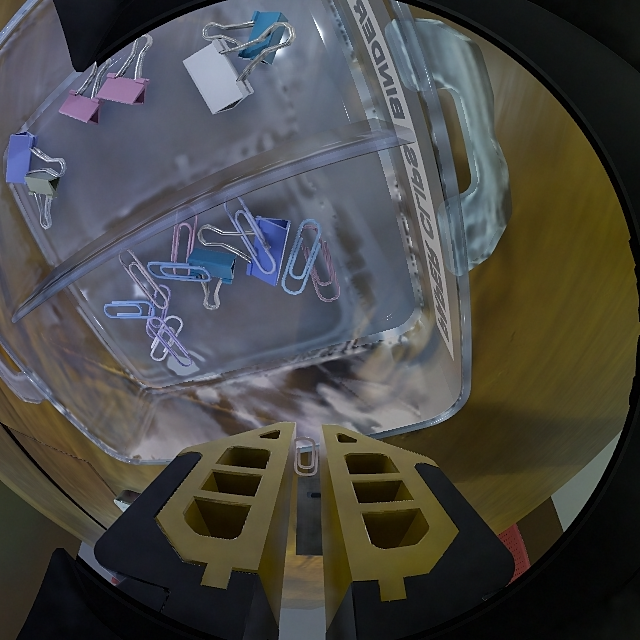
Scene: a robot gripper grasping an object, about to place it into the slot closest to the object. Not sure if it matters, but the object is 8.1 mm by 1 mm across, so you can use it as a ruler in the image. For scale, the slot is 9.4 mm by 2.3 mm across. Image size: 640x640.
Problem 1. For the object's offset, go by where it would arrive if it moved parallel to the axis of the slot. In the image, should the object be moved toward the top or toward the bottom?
Bottom
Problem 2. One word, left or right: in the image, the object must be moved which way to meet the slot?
right
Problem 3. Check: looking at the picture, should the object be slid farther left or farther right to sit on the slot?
Farther right
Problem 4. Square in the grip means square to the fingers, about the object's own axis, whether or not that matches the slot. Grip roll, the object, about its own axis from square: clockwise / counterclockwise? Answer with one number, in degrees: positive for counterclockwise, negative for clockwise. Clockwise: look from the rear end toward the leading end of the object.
-2
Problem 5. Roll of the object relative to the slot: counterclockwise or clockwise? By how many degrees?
1° clockwise
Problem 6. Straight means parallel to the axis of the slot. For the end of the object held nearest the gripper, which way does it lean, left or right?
right
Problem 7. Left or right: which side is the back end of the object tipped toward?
Right
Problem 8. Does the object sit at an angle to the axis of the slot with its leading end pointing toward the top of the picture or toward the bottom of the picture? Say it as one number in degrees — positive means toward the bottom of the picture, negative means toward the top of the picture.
+18
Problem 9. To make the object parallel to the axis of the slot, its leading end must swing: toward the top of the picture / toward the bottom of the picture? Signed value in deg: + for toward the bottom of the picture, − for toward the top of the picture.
-18
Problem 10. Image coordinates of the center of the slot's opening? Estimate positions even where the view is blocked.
(319, 494)
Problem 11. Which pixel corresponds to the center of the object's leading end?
(305, 475)
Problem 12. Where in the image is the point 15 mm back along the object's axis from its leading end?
(306, 457)
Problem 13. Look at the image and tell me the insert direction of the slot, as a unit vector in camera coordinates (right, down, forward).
[0.06, 0.55, 0.83]
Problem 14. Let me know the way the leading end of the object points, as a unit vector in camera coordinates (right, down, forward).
[-0.04, 0.78, 0.62]
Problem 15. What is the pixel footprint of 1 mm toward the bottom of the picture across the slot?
2.6
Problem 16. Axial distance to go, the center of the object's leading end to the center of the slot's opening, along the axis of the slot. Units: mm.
Can't tell exactly from nearly end-on: probably 0 to 11 mm. A look from the side would help.
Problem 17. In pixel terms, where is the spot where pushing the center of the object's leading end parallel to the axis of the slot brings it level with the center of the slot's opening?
(306, 475)
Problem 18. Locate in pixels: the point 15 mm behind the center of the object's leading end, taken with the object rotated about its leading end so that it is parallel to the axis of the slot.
(300, 471)
